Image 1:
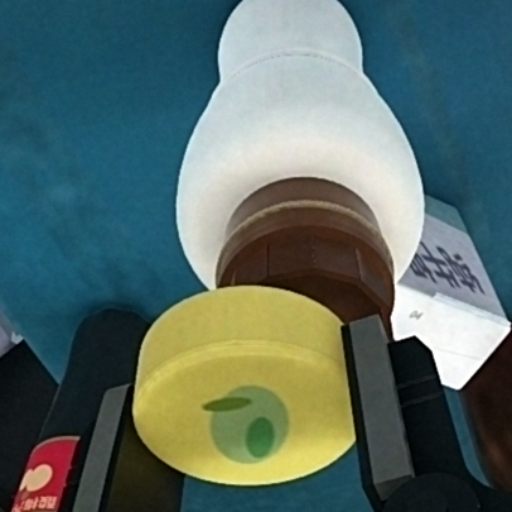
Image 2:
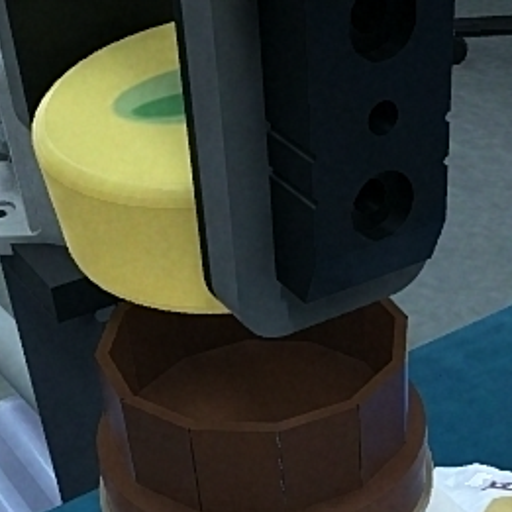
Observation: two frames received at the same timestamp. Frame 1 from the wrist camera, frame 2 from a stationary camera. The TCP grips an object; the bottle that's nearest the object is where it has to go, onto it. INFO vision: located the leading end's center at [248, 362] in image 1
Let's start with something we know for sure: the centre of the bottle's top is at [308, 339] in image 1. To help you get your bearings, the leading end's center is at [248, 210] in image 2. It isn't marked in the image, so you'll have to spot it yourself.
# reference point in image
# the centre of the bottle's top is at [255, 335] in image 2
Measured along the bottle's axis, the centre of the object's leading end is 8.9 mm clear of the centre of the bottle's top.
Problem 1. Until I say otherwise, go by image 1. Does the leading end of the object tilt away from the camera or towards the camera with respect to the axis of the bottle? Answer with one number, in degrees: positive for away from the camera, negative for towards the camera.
-6
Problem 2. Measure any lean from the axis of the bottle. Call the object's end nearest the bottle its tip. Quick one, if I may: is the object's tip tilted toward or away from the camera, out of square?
Toward
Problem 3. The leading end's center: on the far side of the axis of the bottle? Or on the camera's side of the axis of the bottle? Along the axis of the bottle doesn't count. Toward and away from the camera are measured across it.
Camera's side
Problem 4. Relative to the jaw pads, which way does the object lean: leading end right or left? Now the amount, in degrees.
0°
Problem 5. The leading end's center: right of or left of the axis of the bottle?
Left
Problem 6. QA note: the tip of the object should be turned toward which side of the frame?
Right
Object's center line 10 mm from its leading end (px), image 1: [249, 405]
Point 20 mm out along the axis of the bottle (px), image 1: [313, 413]
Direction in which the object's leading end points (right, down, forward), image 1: [-0.07, -0.62, 0.78]
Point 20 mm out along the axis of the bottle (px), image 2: [238, 169]
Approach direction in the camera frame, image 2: [-0.02, 0.75, 0.66]
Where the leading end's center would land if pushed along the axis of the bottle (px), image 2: [254, 278]
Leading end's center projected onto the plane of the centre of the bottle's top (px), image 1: [249, 332]
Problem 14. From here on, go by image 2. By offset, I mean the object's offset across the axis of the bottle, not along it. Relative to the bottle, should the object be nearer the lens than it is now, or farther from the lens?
Nearer
